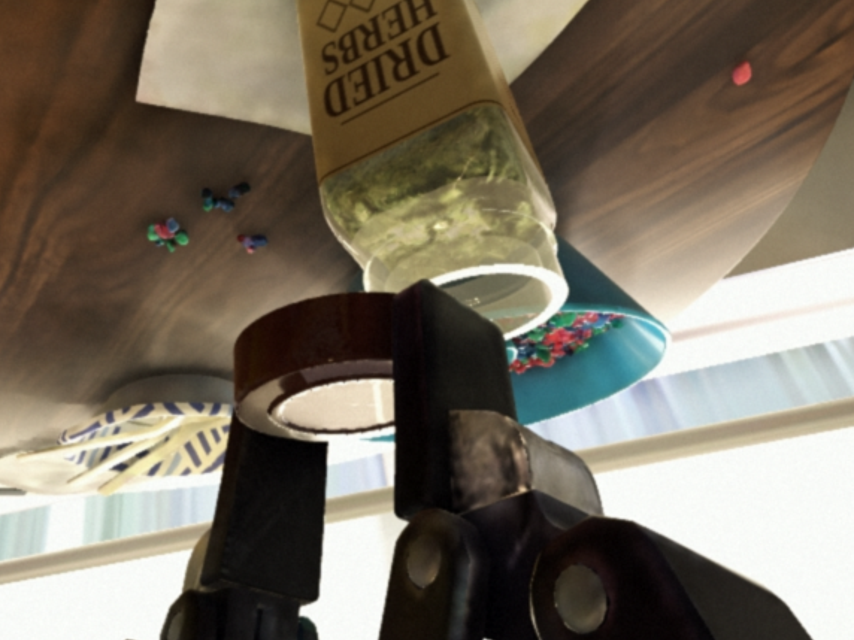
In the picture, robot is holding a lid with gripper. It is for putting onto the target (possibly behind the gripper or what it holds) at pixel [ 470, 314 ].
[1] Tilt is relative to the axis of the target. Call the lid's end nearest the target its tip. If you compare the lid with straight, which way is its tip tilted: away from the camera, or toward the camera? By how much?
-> Away from the camera, 1.8 degrees
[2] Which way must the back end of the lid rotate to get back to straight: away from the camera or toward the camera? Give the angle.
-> Away from the camera, 1.8°
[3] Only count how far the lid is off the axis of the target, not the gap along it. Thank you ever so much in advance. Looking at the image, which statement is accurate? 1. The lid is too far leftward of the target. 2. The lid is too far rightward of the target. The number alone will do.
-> 1
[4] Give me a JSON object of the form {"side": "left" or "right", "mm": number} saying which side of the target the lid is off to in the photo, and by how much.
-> {"side": "left", "mm": 25.0}
